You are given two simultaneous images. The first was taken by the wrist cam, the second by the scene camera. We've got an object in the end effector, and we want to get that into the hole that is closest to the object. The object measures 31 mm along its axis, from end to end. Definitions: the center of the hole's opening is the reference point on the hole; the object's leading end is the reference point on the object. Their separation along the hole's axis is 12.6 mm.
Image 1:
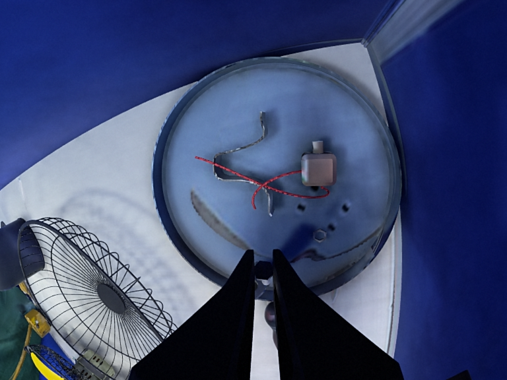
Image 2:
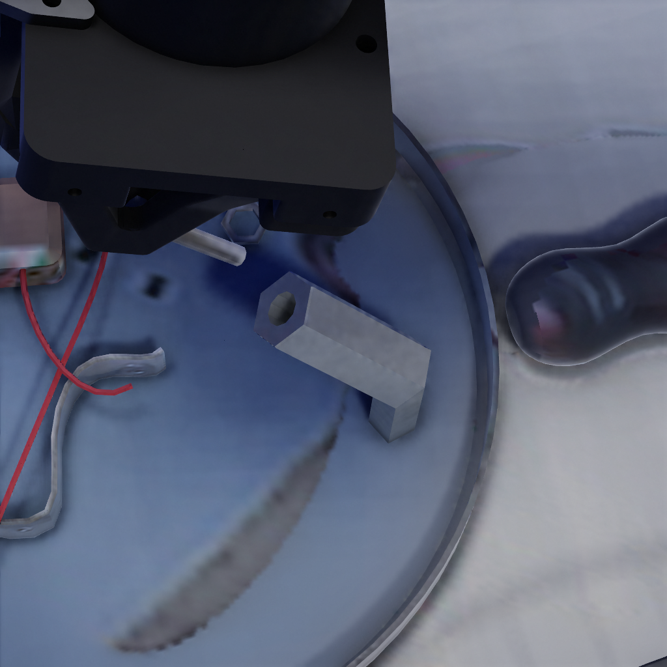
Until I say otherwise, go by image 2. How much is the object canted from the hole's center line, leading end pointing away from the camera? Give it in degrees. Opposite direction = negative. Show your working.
Leading end at (239, 256)
10 mm back along its center line: (205, 243)
If it were straight, that would be at (208, 239)
The difference has a component of 0.5 px farther from the camera
At about 2.81 px/mm, that's 0.5 / 2.81 = 0.2 mm
Its rear end leans asin(0.2 / 10) = 1° that way, so its leading end points closer to the camera
Answer: -1
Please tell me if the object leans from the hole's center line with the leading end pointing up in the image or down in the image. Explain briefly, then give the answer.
Leading end at (239, 256)
10 mm back along its center line: (205, 243)
If it were straight, that would be at (208, 239)
The difference has a component of 4.5 px down in the image
At about 4.51 px/mm, that's 4.5 / 4.51 = 1.0 mm
Its rear end leans asin(1.0 / 10) = 6° that way, so its leading end points up in the image
Answer: Up
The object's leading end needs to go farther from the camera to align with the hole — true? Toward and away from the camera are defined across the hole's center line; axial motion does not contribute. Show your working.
Leading end at (239, 256), hole at (281, 308)
Gap along the axis ≈ 12.6 mm
Pushed straight in, it lands at (276, 276)
Its miss has a component of 19.7 px farther from the camera
Scale that way ≈ 2.86 px/mm
Offset = 19.7 / 2.86 = 6.9 mm
Answer: No
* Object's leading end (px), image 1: (266, 281)
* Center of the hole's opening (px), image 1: (251, 285)
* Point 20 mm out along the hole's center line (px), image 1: (249, 282)
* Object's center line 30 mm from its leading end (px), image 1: (263, 270)
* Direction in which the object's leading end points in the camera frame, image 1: [0.09, 0.52, 0.85]
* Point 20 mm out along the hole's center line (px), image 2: (221, 276)
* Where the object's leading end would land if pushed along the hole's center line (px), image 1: (265, 283)
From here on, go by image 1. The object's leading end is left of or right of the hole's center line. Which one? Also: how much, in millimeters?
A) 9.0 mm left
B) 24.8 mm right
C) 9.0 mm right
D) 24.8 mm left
C
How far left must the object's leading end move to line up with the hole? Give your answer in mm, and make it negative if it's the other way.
9.0
